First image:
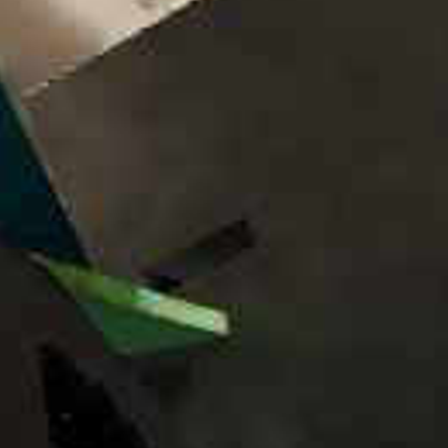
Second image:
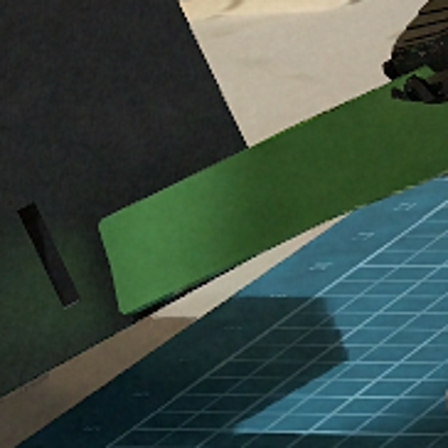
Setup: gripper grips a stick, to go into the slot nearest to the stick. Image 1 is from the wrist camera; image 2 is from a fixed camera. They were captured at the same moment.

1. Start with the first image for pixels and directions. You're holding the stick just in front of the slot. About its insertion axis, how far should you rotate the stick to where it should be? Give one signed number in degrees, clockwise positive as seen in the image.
-15°
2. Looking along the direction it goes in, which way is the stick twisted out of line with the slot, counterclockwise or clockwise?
It's twisted 15° clockwise out of line.
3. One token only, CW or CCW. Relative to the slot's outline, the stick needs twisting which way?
CCW
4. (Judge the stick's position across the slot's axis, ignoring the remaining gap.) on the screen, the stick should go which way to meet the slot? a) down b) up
b
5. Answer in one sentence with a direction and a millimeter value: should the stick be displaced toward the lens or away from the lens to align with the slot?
It should be displaced 0.6 mm away from the lens.
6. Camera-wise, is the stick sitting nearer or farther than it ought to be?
nearer
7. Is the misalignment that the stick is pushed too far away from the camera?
No
